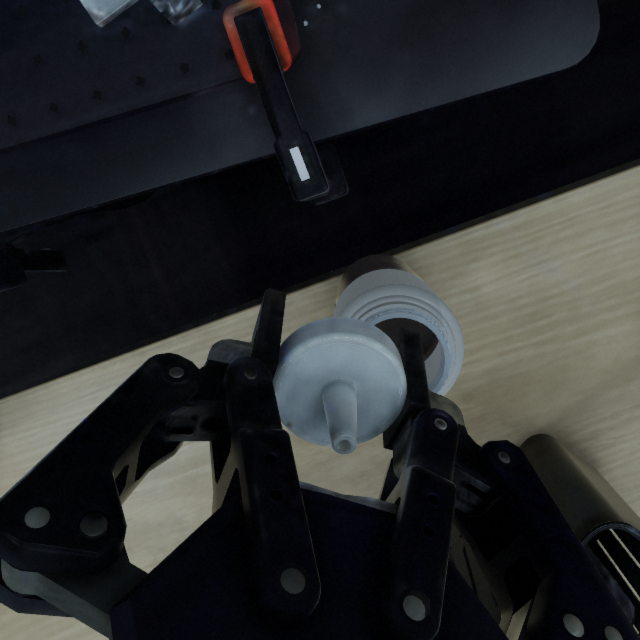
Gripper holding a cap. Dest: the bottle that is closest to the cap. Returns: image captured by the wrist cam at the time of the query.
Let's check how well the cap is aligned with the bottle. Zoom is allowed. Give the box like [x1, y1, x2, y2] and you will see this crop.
[130, 180, 500, 550]
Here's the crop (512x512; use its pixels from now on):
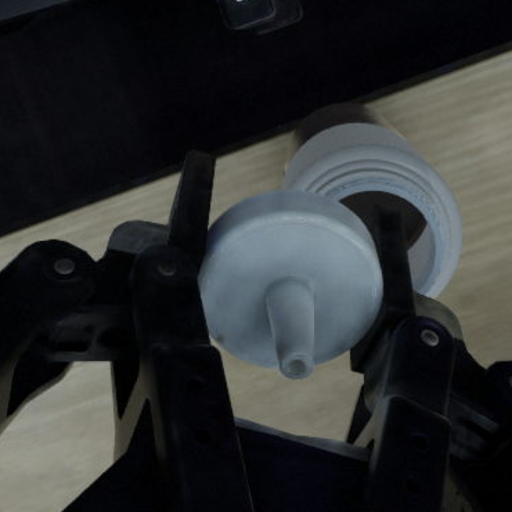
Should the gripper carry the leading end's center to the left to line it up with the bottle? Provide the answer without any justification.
No
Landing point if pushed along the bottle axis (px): [288, 247]
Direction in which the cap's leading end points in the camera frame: [-0.03, -0.45, 0.89]
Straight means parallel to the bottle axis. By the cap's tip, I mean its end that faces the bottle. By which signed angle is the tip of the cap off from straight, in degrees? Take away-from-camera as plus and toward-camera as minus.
-16°
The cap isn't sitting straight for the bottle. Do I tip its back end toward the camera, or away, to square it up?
Toward
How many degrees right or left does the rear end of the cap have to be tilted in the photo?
3° left.
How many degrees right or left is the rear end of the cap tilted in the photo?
3° right.
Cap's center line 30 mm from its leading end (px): [295, 354]
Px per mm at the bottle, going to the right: 4.2
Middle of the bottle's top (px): [372, 251]
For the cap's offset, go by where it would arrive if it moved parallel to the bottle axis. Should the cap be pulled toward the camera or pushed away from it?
pushed
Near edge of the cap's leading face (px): [277, 188]
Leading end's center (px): [286, 269]
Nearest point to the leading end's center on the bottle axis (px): [379, 274]
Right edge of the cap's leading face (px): [377, 257]
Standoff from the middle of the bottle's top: 19.2 mm
